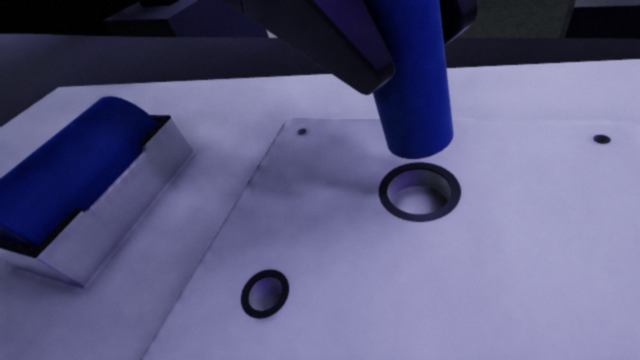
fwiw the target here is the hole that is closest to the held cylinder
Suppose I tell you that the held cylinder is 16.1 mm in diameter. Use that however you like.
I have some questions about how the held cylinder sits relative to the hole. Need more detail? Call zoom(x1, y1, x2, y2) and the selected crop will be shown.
zoom(300, 0, 590, 290)
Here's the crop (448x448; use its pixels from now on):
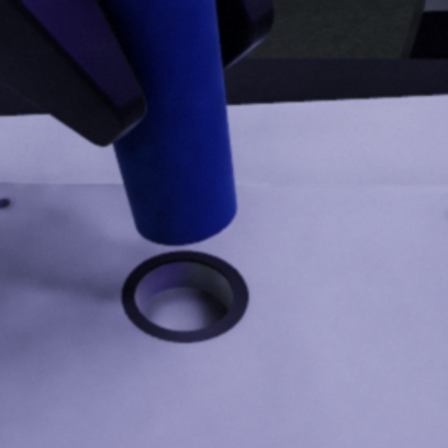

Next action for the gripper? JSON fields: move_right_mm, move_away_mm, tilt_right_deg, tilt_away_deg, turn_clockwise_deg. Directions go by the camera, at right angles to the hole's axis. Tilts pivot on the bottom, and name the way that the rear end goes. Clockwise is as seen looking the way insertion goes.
{"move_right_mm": -0.5, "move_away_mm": -3.7, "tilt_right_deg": 8, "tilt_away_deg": -3, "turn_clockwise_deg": 0}
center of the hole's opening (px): (182, 293)
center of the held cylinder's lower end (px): (184, 215)
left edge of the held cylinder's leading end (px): (135, 222)
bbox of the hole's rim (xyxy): [134, 259, 234, 331]
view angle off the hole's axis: 41°
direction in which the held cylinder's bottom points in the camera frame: [0.34, 0.70, 0.62]
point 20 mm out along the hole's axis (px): (180, 207)
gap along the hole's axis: 15.3 mm
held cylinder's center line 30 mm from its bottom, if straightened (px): (181, 26)
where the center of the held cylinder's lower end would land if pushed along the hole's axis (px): (185, 277)
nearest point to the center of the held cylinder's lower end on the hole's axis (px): (181, 230)
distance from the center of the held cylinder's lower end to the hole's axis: 3.7 mm
